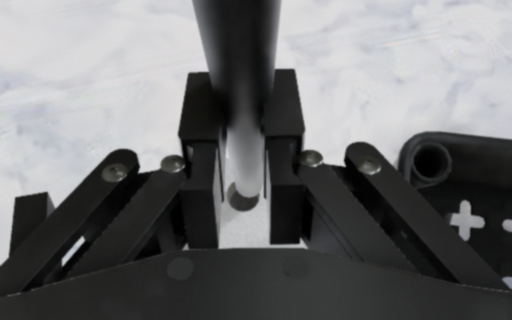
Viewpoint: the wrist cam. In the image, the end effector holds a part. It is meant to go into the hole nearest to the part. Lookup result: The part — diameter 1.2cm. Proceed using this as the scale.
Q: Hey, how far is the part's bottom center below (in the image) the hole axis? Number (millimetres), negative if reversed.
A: -3.1
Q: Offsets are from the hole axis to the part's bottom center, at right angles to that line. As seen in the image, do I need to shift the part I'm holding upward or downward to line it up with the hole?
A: downward
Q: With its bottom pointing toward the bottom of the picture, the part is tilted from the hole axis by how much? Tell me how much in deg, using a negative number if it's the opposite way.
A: 0.5
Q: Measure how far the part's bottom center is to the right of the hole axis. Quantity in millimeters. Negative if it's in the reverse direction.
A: 2.8
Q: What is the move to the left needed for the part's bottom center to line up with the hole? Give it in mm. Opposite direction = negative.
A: 2.8
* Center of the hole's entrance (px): (243, 195)
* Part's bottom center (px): (249, 184)
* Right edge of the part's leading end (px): (262, 184)
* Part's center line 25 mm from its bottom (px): (248, 174)
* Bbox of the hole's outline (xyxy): [226, 178, 259, 211]
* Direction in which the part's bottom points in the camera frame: [0.00, 0.20, 0.98]
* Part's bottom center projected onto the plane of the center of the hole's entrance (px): (249, 188)
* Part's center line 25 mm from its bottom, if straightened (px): (248, 175)
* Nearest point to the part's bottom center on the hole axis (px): (242, 191)
